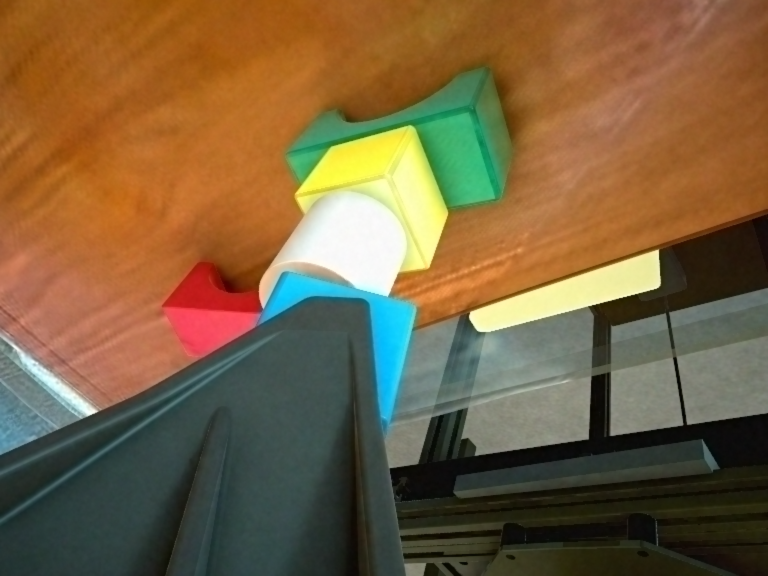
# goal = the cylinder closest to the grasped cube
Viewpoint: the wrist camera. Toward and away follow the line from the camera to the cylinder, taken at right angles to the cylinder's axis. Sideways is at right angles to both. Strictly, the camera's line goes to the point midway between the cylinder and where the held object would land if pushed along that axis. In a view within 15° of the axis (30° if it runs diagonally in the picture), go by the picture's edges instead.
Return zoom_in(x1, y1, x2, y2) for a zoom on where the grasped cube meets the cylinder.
zoom_in(200, 170, 560, 530)
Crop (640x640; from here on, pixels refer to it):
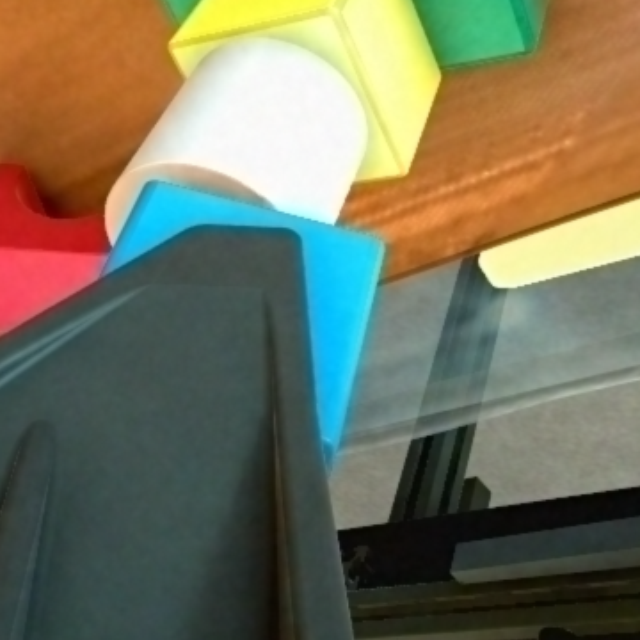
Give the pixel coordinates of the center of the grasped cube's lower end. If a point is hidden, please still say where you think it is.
(253, 288)
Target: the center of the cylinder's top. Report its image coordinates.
(204, 249)
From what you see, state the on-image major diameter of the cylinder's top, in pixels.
220 px
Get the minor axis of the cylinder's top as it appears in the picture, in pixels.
145 px
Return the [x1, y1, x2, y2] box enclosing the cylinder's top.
[102, 162, 308, 326]
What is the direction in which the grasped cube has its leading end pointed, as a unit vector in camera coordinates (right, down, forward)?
[0.20, -0.66, 0.72]
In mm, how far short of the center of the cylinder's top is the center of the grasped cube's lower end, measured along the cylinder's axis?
5 mm
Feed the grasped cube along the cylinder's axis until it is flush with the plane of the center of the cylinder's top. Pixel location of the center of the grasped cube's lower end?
(267, 259)
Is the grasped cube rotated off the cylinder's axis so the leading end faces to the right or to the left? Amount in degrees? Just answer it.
left, 4.9 degrees
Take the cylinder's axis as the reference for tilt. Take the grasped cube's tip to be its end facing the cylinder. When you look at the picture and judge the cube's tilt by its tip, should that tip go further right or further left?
The tip should go further right.
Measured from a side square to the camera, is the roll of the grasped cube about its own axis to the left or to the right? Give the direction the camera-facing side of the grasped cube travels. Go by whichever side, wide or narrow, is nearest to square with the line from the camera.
left
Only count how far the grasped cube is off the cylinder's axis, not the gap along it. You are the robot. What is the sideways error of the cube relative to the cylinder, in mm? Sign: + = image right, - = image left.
+8 mm
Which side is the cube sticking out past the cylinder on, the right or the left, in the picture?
right
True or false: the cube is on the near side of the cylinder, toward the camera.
True
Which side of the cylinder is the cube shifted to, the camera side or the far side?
The camera side, 4 mm.
